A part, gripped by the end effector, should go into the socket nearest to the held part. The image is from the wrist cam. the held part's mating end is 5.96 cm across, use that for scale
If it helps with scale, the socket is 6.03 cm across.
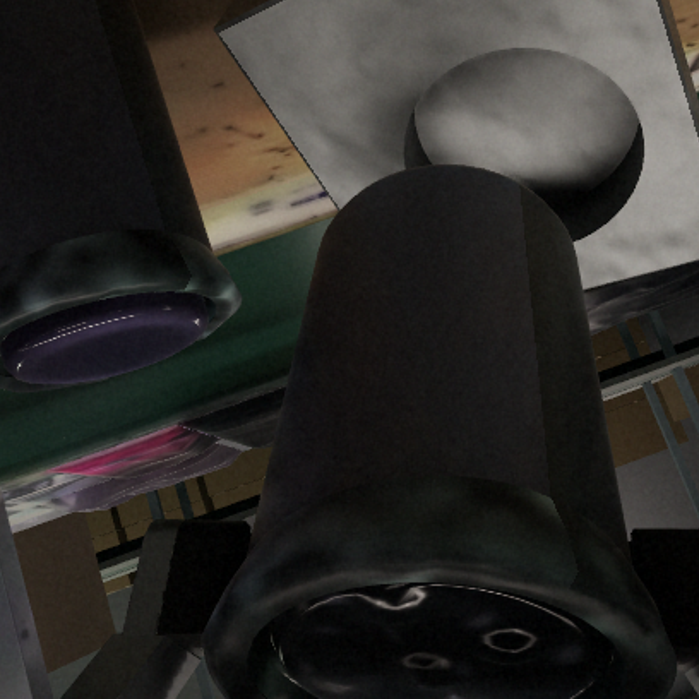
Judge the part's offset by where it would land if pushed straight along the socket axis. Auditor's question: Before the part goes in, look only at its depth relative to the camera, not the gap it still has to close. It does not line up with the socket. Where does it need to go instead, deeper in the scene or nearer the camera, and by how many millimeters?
Nearer the camera, 8.6 mm

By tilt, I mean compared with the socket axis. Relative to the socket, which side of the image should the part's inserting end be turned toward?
Right

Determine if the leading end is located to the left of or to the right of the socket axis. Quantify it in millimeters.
Left, 14.5 mm

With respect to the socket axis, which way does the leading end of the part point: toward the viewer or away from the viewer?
Away

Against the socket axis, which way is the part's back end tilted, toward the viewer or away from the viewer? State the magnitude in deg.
Toward, 5°
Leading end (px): (446, 271)
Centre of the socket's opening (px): (520, 160)
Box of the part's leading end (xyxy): [321, 161, 572, 360]
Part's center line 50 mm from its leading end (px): (441, 436)
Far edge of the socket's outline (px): (506, 250)
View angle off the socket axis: 34°
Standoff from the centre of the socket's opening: 35.4 mm
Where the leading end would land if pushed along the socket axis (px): (461, 181)
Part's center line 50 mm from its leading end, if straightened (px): (416, 447)
